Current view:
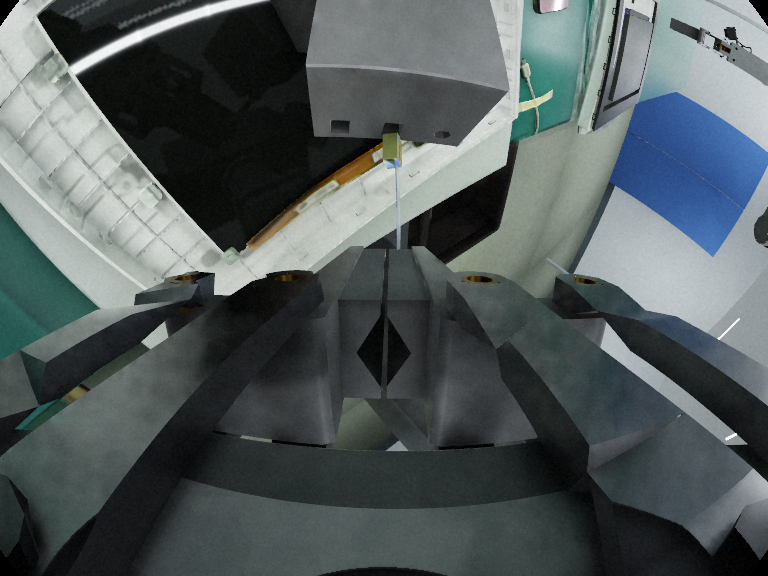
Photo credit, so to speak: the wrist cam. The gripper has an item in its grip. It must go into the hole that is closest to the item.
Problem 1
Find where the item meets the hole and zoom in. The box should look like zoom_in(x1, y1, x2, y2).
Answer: zoom_in(320, 90, 450, 220)
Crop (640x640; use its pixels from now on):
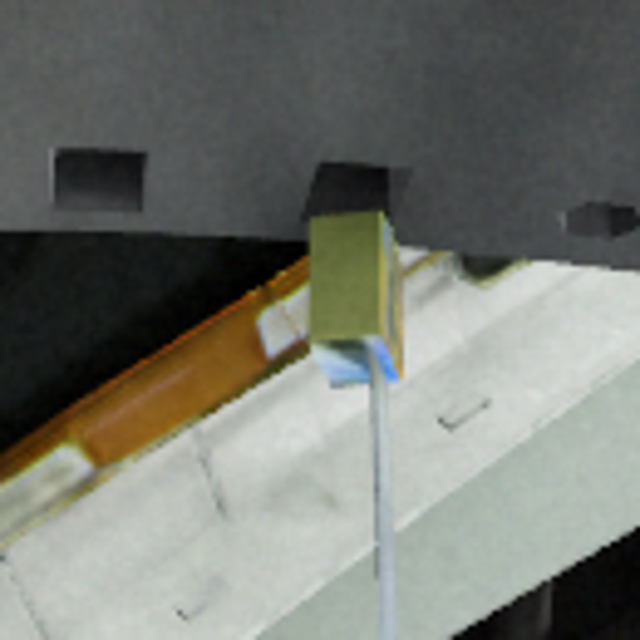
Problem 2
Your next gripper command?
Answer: Swing the item's tail end 5.2° further from the camera, pivoting on its leading end. Turn it 22.0° clockwise, as seen from its tail end. Move the item 6 mm nearer to the camera. Then guide it straight in.
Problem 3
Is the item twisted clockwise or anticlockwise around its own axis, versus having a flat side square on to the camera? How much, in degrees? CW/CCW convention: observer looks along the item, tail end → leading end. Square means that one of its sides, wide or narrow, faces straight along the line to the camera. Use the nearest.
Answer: anticlockwise, 12.2°
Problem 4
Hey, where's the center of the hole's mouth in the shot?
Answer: (355, 195)
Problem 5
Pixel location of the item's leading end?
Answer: (357, 236)
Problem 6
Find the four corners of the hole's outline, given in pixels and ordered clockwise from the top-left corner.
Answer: (318, 160), (415, 169), (388, 227), (299, 221)
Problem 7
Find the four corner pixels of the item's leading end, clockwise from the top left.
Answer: (309, 212), (381, 204), (403, 259), (334, 266)
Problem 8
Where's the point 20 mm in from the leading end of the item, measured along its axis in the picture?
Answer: (356, 468)
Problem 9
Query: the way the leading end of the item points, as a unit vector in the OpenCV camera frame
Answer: [0.01, -1.00, 0.08]
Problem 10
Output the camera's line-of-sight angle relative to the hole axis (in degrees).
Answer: 62.4°
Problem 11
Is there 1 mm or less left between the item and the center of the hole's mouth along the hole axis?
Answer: yes
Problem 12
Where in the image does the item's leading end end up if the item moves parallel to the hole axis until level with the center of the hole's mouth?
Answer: (357, 229)
